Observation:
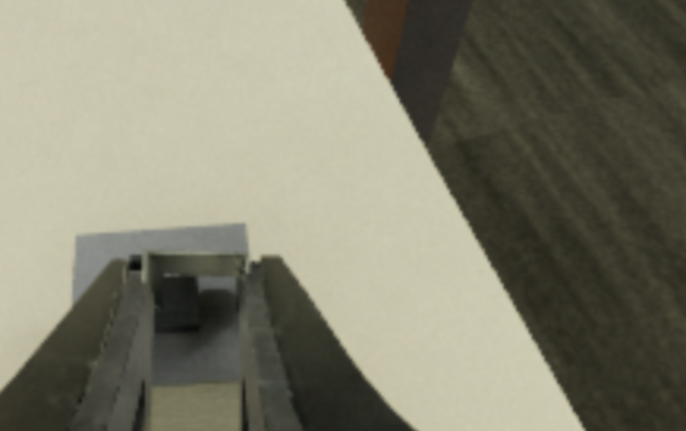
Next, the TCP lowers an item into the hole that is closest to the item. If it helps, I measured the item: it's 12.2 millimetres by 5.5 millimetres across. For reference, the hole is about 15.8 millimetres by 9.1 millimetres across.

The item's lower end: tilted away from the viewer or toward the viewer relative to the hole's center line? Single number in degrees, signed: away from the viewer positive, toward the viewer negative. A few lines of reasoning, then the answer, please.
If it were straight, the item would be seen about 24° from end-on
It's seen about 3° from end-on
Its top leans 24 - 3 = 21° toward the viewer, so its lower end points away from the viewer
Answer: 21
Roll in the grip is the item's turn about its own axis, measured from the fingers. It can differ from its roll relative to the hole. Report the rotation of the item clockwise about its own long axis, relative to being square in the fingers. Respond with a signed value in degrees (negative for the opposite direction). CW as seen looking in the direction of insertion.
1
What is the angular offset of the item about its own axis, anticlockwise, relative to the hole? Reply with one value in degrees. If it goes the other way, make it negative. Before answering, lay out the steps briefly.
Across its lower end, its midline runs from (160, 290) to (239, 292)
Matched to the hole, that would run from (160, 294) to (239, 288)
So it's rolled about 6° clockwise
Answer: -6
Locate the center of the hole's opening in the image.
(148, 305)
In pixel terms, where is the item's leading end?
(200, 291)
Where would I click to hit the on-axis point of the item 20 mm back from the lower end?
(197, 283)
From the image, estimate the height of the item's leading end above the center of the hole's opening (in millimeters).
3.2 mm
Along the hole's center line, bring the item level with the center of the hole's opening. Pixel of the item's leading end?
(201, 300)
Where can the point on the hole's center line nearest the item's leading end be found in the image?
(146, 297)
